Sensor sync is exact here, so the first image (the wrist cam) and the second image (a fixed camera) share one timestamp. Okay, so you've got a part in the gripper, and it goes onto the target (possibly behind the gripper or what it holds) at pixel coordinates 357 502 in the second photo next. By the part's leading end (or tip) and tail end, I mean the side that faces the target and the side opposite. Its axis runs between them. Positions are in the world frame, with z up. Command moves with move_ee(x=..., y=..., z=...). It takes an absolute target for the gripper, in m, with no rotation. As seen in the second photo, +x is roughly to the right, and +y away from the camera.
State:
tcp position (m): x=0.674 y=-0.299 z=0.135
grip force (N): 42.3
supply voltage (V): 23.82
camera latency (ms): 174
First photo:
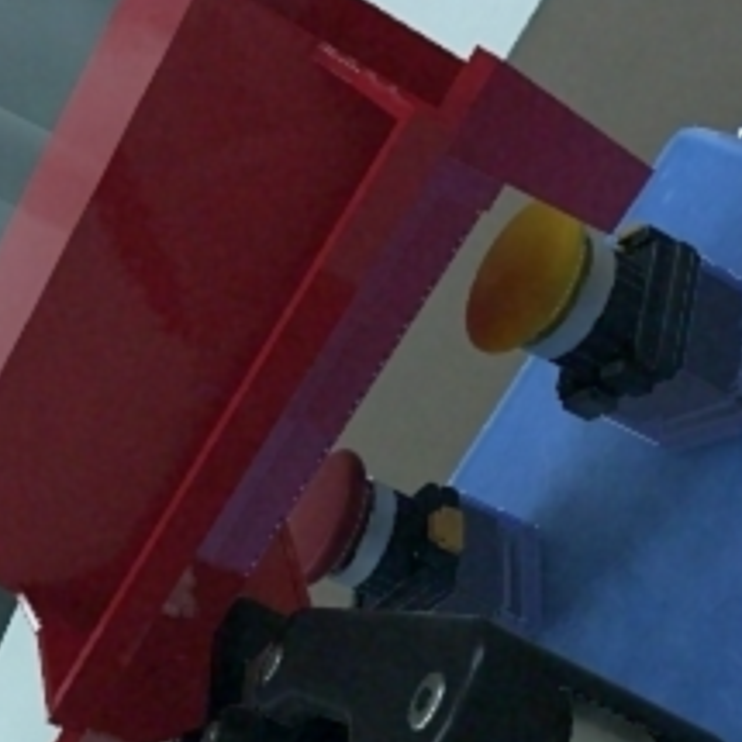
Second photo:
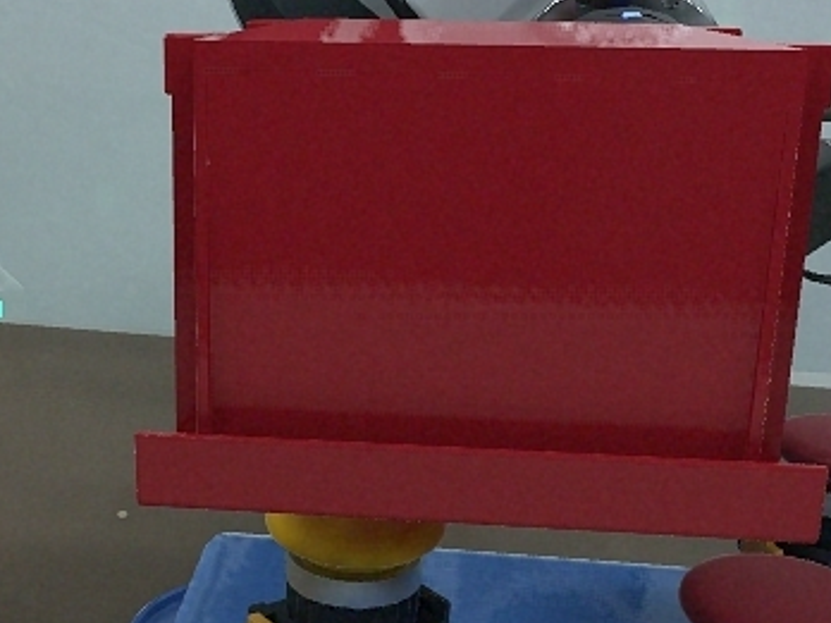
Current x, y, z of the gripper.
x=0.674 y=-0.299 z=0.135
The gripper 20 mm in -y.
move_ee(x=0.674, y=-0.319, z=0.135)
